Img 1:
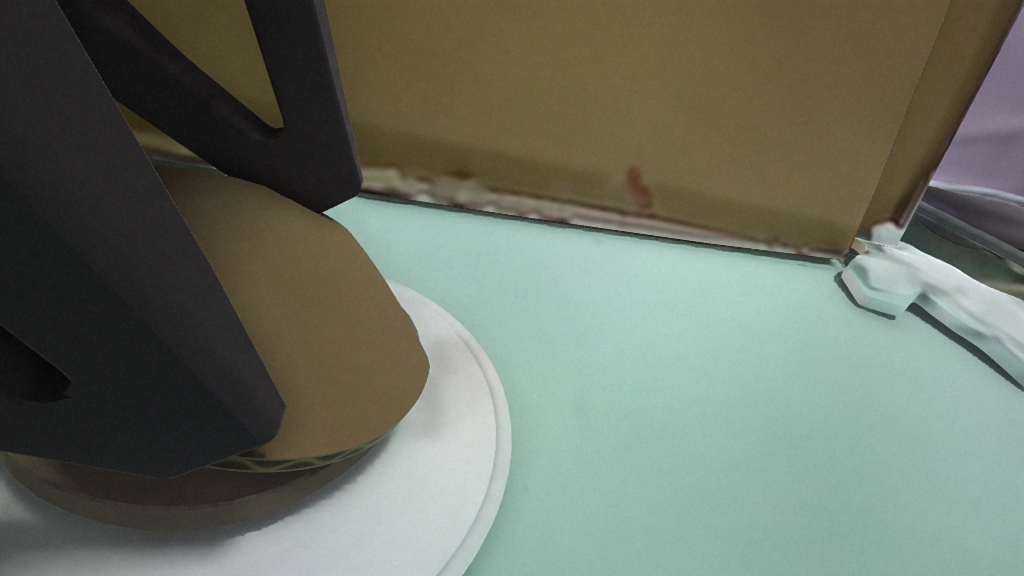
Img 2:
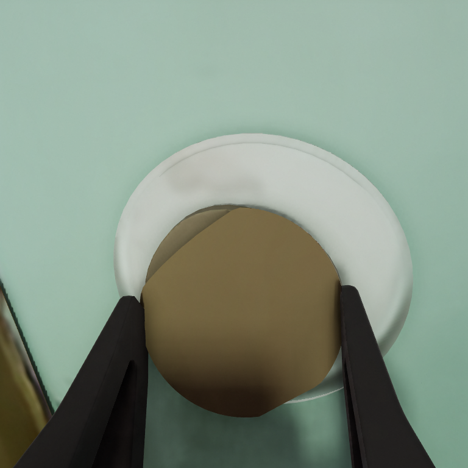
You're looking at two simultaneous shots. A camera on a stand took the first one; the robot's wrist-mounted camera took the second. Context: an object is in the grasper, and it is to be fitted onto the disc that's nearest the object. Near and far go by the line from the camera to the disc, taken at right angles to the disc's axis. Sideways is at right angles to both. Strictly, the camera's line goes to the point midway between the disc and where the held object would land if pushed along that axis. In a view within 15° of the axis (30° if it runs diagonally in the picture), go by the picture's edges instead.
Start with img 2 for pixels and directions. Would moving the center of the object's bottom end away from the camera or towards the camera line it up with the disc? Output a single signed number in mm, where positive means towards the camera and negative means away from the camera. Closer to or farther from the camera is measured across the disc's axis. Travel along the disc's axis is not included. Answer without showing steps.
-3.5

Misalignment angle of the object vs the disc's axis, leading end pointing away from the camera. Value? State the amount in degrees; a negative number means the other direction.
+19.2
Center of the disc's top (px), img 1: (243, 343)
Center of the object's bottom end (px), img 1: (261, 302)
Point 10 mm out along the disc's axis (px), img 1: (241, 292)
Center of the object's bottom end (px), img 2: (240, 310)
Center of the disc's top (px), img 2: (242, 303)
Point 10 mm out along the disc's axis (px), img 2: (235, 321)
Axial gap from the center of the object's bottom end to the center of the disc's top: 10.0 mm
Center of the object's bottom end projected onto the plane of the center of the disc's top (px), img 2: (246, 293)
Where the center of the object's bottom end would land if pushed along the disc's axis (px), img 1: (261, 353)
